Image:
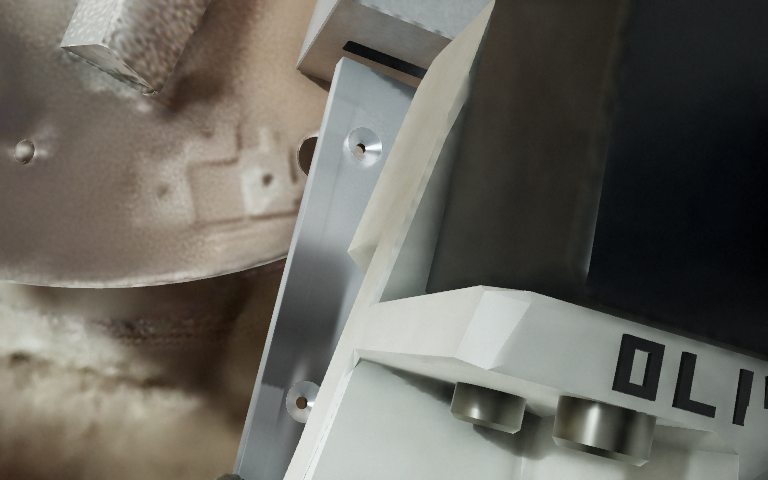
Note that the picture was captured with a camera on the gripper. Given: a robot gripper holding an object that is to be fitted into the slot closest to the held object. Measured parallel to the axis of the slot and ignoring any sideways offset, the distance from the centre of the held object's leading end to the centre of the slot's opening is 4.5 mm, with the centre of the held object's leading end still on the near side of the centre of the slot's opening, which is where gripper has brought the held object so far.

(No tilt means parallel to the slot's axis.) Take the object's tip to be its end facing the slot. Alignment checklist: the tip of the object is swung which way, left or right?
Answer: left

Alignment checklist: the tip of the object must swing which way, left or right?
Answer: right

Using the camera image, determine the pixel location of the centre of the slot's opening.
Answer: (394, 63)

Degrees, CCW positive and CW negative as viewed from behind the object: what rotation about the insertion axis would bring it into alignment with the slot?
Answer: 7°

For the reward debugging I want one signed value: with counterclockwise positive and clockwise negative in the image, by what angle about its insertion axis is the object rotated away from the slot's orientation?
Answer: -7°

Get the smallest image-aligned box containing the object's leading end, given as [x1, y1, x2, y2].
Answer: [336, 54, 419, 95]

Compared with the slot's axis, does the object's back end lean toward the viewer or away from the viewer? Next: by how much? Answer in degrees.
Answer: toward, 18°

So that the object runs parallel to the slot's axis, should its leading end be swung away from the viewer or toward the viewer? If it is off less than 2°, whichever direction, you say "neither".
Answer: toward

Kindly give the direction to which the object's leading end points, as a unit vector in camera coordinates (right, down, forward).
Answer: [0.19, -0.91, 0.36]

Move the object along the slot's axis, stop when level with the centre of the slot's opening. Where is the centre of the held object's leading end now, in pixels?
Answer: (383, 59)

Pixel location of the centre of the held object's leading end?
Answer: (378, 75)
